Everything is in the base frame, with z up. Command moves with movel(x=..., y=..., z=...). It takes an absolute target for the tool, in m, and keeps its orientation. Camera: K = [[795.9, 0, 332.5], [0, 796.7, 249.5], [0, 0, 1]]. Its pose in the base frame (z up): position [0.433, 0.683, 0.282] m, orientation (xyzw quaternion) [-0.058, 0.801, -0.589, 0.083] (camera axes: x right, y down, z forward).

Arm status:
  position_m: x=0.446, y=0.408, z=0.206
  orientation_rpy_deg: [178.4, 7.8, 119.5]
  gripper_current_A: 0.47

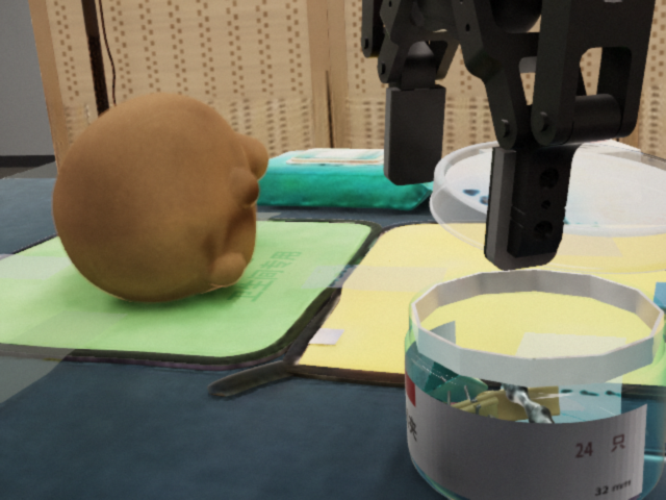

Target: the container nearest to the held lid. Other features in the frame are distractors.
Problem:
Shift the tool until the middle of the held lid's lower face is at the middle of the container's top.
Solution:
movel(x=0.459, y=0.408, z=0.168)
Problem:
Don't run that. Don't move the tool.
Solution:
movel(x=0.446, y=0.408, z=0.206)
